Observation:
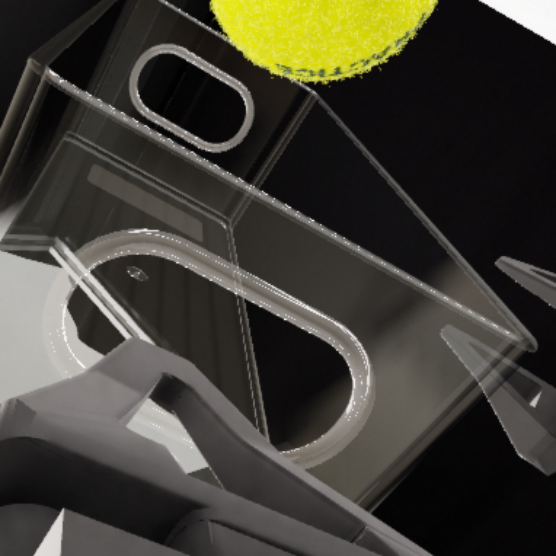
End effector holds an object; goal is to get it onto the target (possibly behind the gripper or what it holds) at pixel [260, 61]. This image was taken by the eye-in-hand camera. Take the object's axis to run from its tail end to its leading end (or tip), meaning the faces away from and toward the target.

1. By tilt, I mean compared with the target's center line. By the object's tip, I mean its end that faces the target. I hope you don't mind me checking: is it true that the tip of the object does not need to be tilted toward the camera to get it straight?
No

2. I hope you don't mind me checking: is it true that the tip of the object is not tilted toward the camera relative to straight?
Yes
